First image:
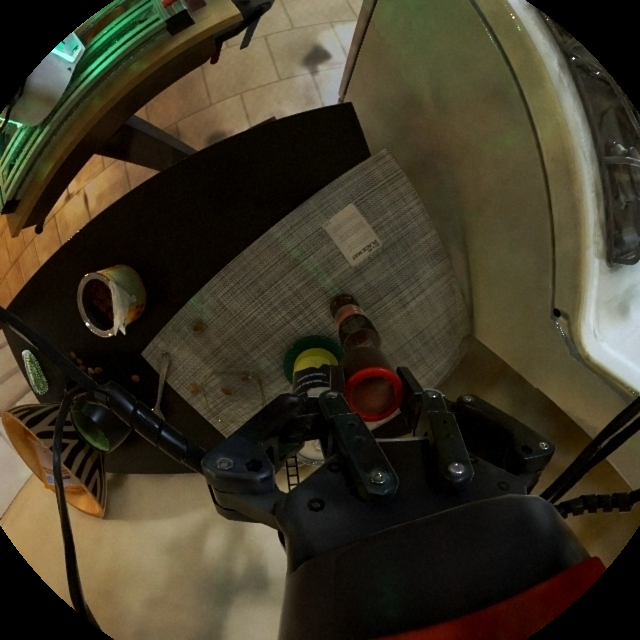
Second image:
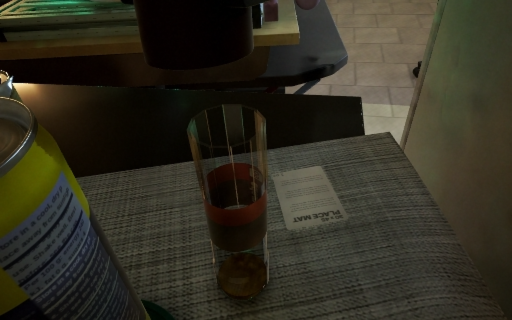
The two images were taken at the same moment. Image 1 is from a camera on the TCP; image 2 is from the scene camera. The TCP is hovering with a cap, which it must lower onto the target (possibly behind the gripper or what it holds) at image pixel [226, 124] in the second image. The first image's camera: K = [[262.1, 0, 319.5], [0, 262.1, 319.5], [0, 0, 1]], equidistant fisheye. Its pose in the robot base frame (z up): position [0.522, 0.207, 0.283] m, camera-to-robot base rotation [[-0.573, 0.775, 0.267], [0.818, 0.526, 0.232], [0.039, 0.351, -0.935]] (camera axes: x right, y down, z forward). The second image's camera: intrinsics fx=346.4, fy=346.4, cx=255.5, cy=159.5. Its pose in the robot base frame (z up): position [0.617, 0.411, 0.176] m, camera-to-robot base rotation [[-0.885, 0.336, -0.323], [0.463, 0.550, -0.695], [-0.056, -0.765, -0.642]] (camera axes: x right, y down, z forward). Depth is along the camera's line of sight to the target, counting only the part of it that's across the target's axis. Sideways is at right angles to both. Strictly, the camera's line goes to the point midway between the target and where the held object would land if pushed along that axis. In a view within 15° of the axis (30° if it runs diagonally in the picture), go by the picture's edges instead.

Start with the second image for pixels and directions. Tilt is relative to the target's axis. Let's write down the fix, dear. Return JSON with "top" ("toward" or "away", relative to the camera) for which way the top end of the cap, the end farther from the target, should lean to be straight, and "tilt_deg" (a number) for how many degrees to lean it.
{"top": "toward", "tilt_deg": 8}
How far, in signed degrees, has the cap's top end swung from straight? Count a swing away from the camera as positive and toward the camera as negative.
+8°
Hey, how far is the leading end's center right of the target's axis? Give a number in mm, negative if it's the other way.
-5.8
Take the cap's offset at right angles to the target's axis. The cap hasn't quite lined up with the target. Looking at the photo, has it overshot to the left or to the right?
It has overshot to the left.
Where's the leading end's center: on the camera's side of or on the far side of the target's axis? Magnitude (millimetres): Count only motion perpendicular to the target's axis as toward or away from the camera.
0.8 mm to the camera's side
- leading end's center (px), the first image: (364, 371)
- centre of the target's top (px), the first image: (362, 346)
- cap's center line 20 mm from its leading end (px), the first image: (368, 385)
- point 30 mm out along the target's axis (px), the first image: (370, 365)
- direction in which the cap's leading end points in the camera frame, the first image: [0.04, -0.24, 0.97]
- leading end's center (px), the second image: (200, 53)
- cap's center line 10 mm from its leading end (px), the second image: (195, 23)
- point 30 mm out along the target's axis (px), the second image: (216, 55)
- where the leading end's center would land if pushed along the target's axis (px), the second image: (212, 127)
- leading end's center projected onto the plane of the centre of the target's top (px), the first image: (357, 351)
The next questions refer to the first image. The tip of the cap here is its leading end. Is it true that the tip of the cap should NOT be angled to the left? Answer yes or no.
no
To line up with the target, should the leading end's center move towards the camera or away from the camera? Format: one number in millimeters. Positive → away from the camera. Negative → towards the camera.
-2.2
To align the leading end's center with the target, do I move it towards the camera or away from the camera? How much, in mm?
2.2 mm towards
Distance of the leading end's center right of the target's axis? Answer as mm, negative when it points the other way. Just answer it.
-5.4
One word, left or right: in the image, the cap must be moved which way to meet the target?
right
